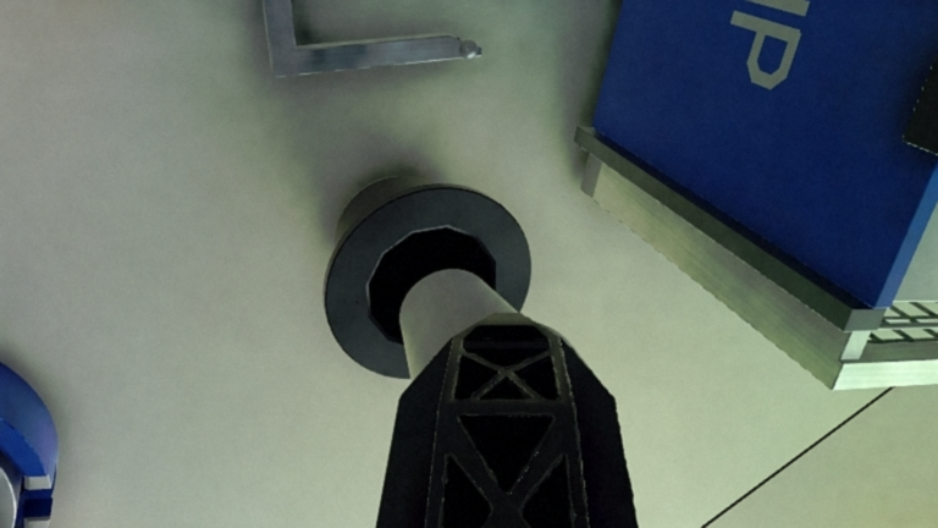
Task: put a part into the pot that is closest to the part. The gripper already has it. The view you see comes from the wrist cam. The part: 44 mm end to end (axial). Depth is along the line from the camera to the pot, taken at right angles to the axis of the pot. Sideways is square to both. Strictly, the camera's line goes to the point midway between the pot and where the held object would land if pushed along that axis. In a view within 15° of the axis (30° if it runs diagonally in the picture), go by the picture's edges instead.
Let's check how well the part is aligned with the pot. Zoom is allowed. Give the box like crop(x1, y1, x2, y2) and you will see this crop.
crop(310, 90, 620, 400)
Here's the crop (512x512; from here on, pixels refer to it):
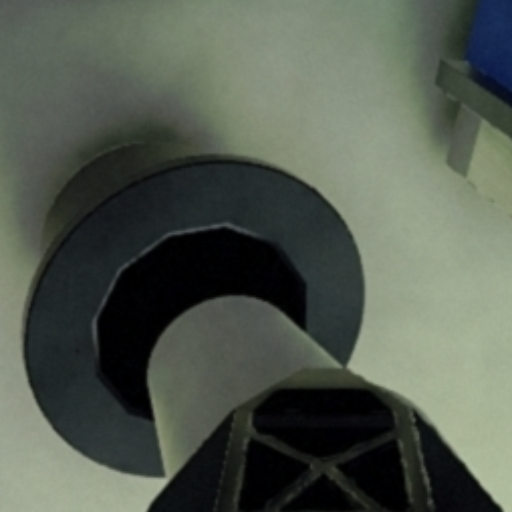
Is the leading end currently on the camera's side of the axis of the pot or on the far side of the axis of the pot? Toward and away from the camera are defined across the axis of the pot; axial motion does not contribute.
Camera's side
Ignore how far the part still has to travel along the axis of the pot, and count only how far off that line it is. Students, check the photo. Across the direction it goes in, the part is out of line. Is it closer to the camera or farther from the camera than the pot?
Closer
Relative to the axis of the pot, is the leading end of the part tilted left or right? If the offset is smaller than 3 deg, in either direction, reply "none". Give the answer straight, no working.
none
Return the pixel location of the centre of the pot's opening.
(202, 328)
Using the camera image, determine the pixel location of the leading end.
(224, 365)
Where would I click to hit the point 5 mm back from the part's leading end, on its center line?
(235, 385)
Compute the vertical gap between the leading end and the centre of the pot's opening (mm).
17 mm
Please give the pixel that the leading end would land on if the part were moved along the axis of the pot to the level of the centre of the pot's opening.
(183, 303)
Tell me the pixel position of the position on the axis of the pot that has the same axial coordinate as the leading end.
(243, 391)
